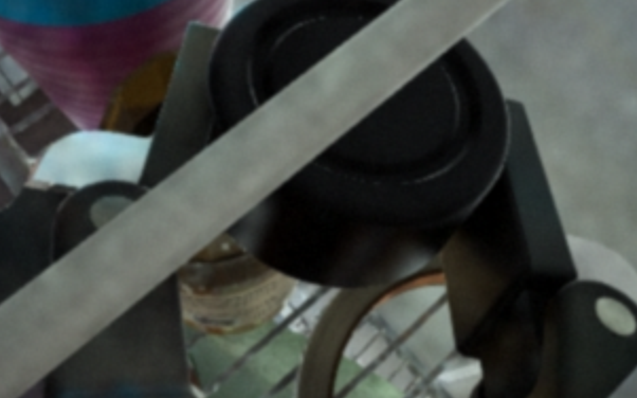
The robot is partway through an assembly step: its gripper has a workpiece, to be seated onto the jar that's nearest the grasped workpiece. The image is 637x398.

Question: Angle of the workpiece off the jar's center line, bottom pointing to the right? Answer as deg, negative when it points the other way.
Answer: -10.3

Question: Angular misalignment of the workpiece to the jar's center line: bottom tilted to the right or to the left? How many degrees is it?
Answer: 10.3 deg left

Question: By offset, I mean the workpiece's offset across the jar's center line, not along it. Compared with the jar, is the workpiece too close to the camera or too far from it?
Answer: Too close

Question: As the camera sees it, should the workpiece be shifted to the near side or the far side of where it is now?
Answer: the far side

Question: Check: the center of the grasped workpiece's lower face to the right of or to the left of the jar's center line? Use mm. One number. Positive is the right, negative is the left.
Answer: +22

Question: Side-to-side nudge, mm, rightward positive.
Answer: -22 mm

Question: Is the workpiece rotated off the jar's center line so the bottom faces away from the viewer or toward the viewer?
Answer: toward

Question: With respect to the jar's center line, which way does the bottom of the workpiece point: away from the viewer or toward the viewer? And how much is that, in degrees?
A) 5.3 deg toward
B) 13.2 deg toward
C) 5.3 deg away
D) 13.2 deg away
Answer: B

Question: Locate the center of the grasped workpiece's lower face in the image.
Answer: x=330, y=161

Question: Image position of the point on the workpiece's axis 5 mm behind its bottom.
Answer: x=339, y=144

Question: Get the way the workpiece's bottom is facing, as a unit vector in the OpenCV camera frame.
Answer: [-0.21, 0.59, 0.78]

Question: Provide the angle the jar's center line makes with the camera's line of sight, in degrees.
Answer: 23.8

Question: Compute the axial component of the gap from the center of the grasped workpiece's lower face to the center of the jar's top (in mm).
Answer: 10

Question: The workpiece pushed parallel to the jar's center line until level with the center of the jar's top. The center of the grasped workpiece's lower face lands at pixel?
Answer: x=325, y=182

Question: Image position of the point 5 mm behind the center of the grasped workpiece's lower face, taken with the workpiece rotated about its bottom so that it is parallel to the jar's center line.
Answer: x=333, y=150
